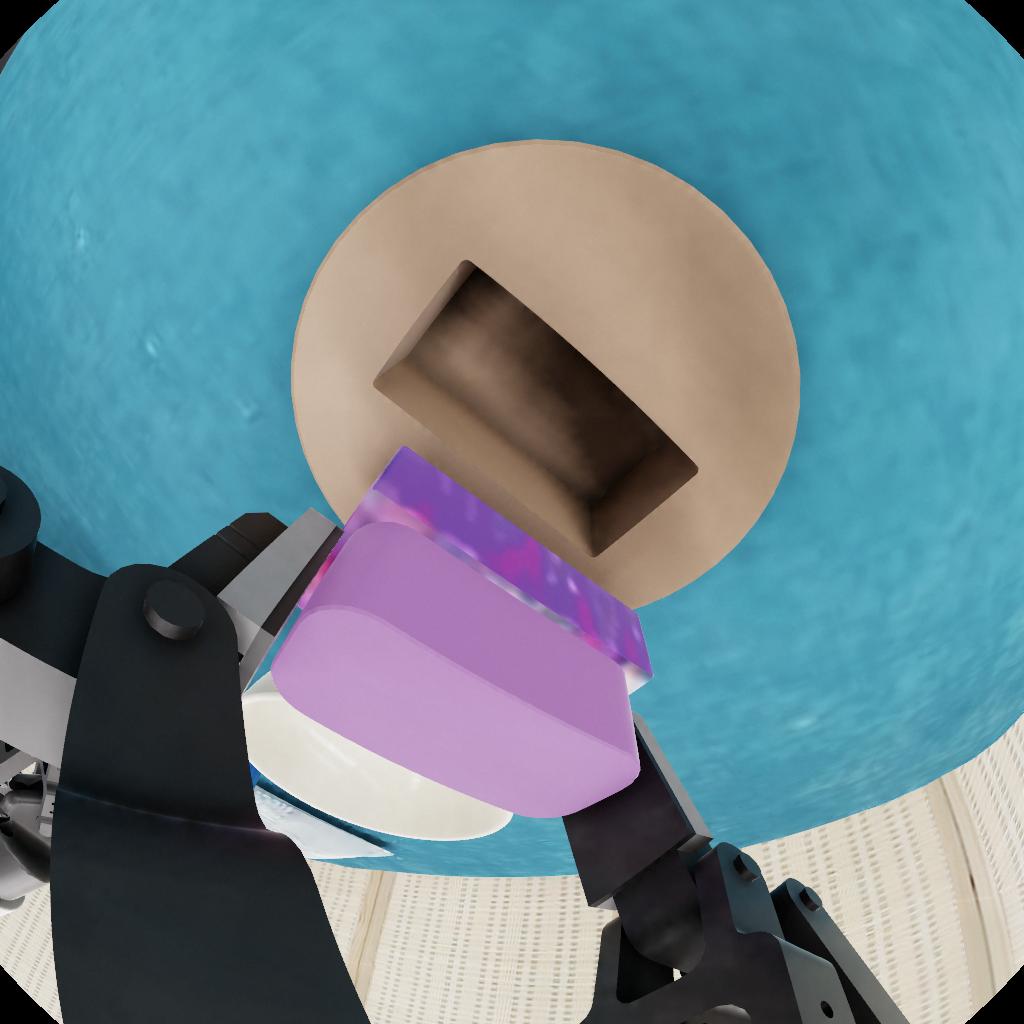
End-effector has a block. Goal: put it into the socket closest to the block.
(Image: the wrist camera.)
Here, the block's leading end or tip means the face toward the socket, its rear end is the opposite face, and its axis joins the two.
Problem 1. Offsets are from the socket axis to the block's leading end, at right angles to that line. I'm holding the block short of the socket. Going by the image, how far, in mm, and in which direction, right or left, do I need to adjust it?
4 mm, right
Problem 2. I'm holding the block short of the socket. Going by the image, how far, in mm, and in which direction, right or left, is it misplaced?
4 mm, left
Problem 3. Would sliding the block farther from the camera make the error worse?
Yes
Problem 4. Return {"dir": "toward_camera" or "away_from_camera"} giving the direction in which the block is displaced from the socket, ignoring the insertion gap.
{"dir": "away_from_camera"}
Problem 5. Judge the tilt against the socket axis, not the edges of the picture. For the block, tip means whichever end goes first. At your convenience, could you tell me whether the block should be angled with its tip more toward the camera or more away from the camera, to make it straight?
Toward
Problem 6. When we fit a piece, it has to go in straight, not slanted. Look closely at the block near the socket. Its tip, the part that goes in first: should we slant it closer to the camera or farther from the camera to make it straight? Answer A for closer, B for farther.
A
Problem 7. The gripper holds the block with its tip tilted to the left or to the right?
The tip is tilted to the left.
